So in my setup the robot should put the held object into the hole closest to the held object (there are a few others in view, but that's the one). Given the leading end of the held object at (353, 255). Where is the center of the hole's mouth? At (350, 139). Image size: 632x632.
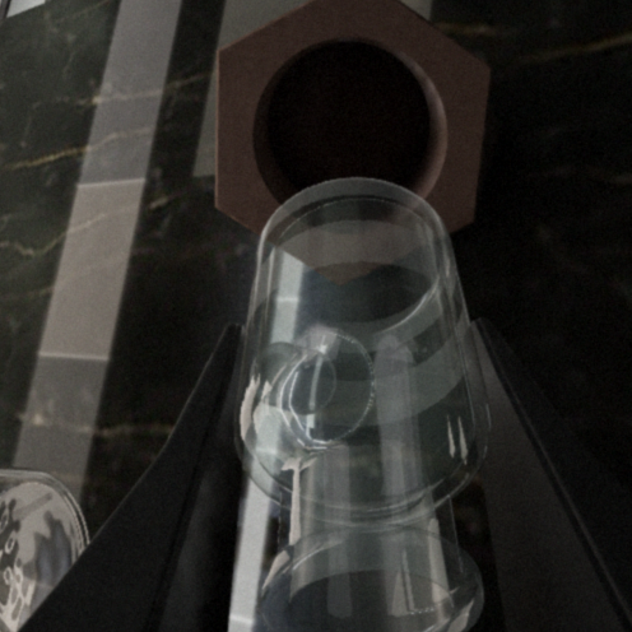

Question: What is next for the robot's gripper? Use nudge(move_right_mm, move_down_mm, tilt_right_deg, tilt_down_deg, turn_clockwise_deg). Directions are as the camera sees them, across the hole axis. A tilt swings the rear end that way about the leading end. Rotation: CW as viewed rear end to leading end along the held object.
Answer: nudge(-0.9, -25.1, -1, -22, 0)
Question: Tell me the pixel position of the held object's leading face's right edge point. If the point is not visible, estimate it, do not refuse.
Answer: (447, 254)
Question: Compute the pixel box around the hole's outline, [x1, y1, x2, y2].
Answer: [252, 37, 446, 233]
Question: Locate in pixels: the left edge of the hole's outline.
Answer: (252, 139)
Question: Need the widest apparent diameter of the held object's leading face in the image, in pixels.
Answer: 187 px
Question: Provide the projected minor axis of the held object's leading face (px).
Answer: 149 px
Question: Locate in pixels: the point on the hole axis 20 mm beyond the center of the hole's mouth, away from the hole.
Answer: (351, 149)
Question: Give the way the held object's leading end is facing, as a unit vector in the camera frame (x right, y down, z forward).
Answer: [-0.01, -0.62, 0.79]
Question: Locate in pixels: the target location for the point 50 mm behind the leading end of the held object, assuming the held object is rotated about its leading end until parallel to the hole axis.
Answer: (359, 338)
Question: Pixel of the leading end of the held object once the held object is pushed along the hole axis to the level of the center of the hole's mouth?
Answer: (353, 245)
